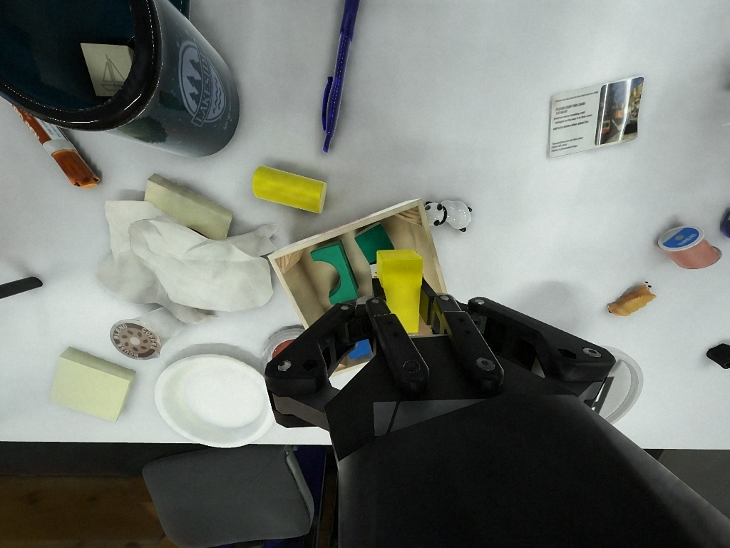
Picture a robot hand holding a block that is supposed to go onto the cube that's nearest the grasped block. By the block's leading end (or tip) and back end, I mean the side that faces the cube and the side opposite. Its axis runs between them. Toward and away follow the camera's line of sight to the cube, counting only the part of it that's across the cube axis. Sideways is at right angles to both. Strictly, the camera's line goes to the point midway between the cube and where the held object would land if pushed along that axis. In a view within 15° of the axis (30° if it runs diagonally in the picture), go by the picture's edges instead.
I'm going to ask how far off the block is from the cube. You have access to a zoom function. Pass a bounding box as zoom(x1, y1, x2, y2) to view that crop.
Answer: zoom(300, 220, 410, 330)
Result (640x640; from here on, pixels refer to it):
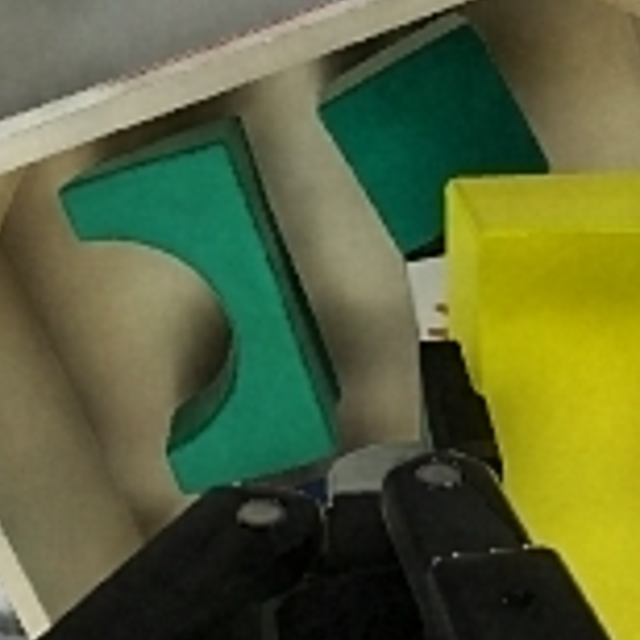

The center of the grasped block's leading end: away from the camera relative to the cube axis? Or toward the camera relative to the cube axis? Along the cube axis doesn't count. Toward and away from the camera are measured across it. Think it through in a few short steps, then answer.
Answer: Leading end at [546, 373], cube at [507, 328]
Gap along the axis ≈ 32.0 mm
Pushed straight on, it lands at [515, 309]
Its miss has a component of 14.2 px toward the camera
Scale that way ≈ 5.51 px/mm
Offset = 14.2 / 5.51 = 2.6 mm
Final answer: Toward

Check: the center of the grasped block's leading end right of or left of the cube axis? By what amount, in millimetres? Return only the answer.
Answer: 2.6 mm right

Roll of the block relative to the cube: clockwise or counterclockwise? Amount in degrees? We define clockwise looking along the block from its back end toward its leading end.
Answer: 9° clockwise

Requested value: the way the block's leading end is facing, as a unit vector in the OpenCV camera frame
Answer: [-0.03, -0.33, 0.94]

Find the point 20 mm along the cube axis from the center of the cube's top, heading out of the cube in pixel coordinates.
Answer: [524, 368]

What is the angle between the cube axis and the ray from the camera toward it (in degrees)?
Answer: 20
